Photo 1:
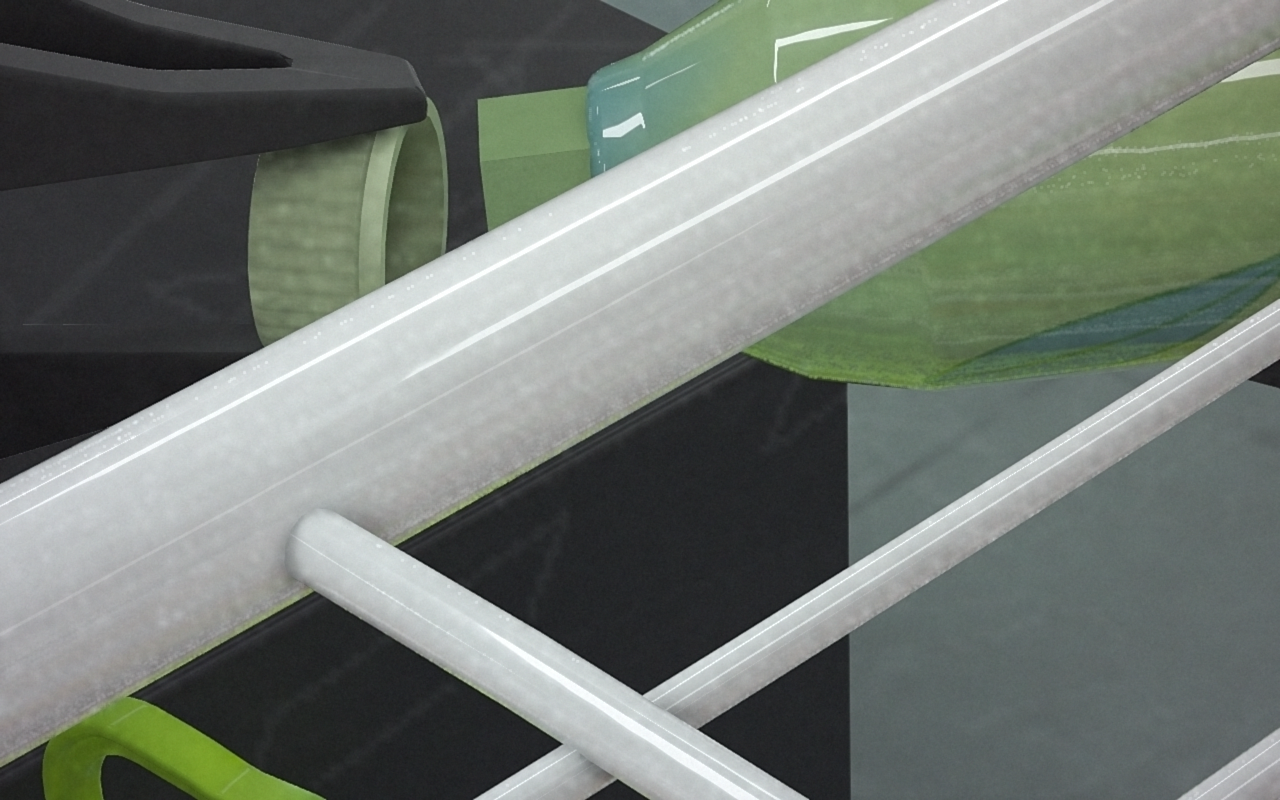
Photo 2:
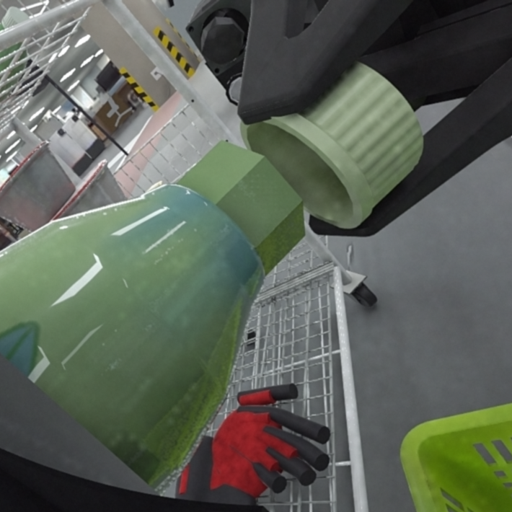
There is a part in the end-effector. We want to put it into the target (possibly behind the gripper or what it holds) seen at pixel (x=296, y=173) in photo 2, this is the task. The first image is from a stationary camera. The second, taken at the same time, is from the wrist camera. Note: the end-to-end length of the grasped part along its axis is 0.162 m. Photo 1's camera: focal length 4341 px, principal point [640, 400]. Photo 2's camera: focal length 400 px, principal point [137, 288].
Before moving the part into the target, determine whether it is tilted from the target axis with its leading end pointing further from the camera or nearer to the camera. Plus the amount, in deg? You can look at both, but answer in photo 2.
13 degrees further

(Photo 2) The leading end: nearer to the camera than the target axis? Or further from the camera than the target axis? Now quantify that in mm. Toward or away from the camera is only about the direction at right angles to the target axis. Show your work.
Photo 2: leading end at [252, 194], target at [296, 173]
Photo 1: leading end at [493, 209], target at [413, 234]
Let g be the gap along the axis, d the offset away from photo 2's camera, and s the offset to the right in photo 2
s ≈ -3.5 mm
In photo 2 it looks 8.4 mm out along the axis: 0.95 g + 0.32 d + 0.01 s = 8.4
In photo 1 it looks -3.6 mm across the axis (down is positive): 0.82 d + 0.57 s = -3.6
Solving: g = 9.5 mm, d = -2.0 mm
Final answer: 2.0 mm nearer
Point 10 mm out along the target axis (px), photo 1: [498, 241]
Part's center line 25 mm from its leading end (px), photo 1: [710, 184]
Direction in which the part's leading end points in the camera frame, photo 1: [-0.99, 0.11, 0.05]
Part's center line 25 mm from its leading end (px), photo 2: [168, 278]
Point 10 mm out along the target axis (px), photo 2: [261, 208]
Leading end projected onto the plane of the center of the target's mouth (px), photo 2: [286, 159]
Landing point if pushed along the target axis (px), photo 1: [412, 203]
